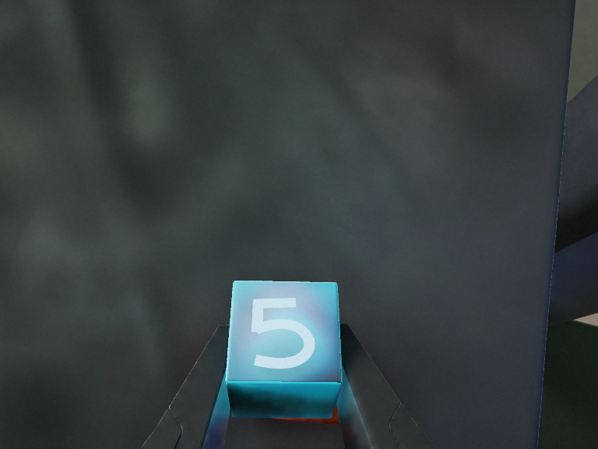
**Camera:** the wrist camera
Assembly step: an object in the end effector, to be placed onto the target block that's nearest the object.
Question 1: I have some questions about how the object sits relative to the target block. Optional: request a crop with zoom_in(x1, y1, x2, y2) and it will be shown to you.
zoom_in(170, 239, 380, 449)
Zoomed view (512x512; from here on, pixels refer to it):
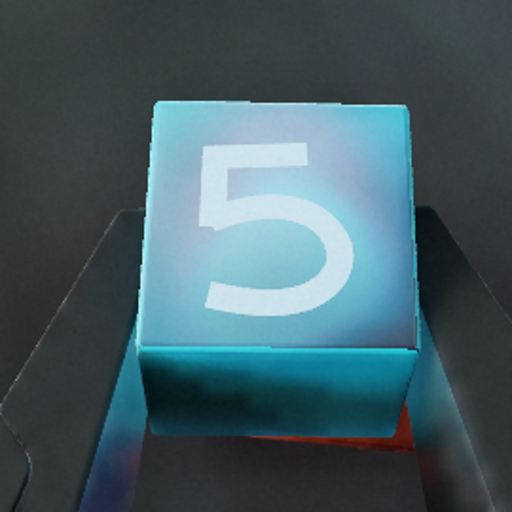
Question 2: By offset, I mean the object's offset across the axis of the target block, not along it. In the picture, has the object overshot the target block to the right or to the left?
It has overshot to the left.
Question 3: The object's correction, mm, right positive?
6.3 mm
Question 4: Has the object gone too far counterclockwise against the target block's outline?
Yes
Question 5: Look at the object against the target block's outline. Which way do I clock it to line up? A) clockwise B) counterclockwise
A
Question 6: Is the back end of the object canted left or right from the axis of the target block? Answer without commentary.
left
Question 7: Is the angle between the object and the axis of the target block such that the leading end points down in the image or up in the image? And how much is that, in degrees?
17 deg down
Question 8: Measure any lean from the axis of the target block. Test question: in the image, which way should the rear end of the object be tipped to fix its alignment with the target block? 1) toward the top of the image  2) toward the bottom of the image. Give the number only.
2
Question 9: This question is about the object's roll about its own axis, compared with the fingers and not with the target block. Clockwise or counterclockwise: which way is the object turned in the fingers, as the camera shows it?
clockwise
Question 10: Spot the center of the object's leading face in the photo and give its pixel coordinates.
(274, 319)
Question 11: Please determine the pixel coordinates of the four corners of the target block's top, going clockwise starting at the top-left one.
(219, 201), (434, 225), (419, 455), (191, 432)
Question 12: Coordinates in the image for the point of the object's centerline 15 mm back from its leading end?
(277, 272)
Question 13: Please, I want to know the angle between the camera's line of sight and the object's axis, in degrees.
21
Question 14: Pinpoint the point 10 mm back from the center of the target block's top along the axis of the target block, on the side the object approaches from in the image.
(324, 320)
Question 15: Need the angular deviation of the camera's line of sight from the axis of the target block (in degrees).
7
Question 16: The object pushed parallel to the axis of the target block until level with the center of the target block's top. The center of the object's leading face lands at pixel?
(270, 324)
